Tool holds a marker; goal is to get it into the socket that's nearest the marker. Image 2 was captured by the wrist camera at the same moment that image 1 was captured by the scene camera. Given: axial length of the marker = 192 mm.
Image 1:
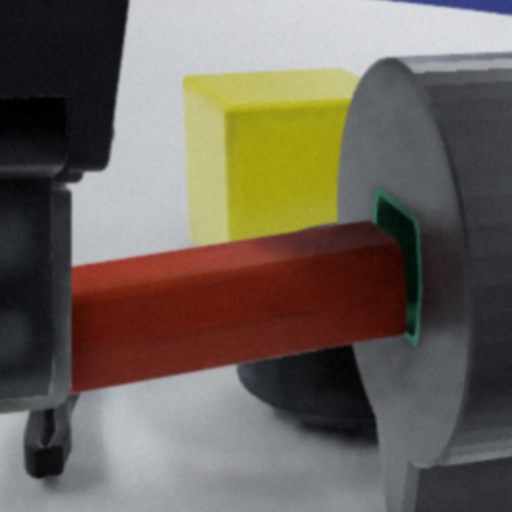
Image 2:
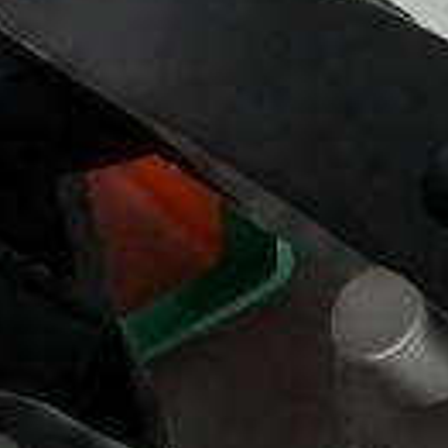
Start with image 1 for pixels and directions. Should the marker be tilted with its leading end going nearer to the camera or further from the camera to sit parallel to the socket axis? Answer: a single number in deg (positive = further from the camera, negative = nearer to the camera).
1

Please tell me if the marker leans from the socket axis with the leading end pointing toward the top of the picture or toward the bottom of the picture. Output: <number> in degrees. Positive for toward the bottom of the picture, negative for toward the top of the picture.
-4

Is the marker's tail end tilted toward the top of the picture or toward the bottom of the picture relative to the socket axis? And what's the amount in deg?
down, 4 degrees

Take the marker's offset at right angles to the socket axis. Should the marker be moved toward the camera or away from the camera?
away from the camera

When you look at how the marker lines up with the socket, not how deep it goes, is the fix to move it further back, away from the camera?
Yes

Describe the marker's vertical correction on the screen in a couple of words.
Move it up

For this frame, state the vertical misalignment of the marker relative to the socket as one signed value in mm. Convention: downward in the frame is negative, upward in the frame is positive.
-1.8 mm
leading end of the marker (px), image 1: [388, 276]
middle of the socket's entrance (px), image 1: [396, 265]
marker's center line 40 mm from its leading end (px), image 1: [164, 313]
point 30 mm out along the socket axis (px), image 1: [231, 281]
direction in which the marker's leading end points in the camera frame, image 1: [0.91, -0.18, 0.37]
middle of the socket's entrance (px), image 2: [180, 245]
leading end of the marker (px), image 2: [146, 242]
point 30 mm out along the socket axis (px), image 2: [27, 121]
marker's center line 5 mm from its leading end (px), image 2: [121, 221]
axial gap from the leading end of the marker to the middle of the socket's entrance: 2.5 mm
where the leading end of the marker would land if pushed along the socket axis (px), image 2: [158, 251]
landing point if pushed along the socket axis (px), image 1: [401, 275]

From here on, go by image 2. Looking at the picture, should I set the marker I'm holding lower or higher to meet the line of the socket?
higher

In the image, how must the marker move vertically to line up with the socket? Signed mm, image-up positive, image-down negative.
+2.1 mm

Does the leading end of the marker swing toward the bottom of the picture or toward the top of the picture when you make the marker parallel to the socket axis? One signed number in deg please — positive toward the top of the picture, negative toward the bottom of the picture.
1
